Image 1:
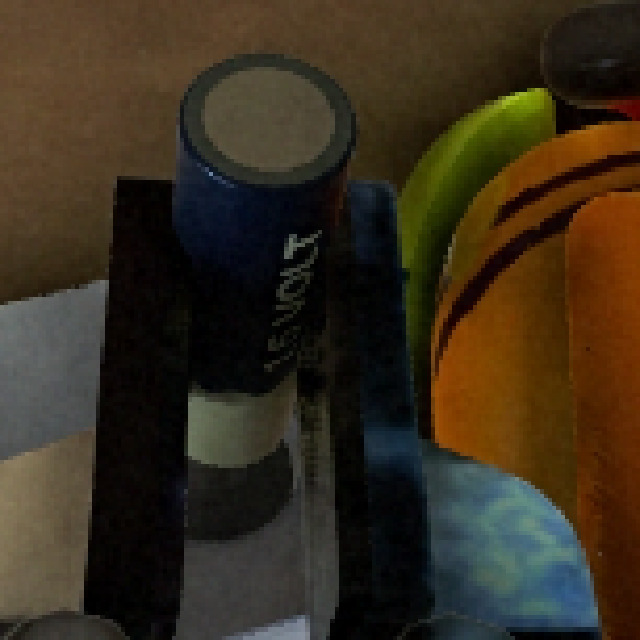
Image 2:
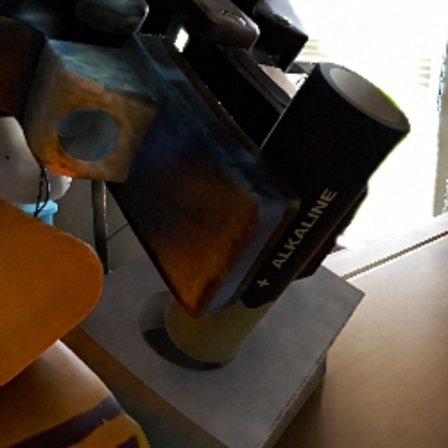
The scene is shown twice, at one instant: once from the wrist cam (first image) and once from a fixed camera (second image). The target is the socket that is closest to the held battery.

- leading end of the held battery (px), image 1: (225, 411)
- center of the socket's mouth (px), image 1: (212, 447)
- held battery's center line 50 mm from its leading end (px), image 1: (267, 120)
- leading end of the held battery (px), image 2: (199, 331)
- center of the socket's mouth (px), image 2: (190, 327)
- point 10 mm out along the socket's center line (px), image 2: (206, 288)
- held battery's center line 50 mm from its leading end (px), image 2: (364, 96)
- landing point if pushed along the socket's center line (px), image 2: (195, 342)
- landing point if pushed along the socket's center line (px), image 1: (224, 419)
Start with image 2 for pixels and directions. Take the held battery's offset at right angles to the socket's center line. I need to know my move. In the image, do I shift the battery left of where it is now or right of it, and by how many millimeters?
Left of it, 2 mm
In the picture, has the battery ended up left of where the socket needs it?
No
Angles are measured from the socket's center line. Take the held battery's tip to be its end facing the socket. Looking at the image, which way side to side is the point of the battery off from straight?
Left
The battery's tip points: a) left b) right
a
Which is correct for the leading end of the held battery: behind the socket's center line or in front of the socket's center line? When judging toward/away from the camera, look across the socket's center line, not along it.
in front
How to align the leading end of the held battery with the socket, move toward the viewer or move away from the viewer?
away
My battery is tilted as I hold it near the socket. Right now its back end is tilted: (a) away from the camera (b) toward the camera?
b
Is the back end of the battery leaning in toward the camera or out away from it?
toward
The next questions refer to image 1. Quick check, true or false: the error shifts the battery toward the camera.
False
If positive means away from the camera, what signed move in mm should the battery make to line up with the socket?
-3 mm
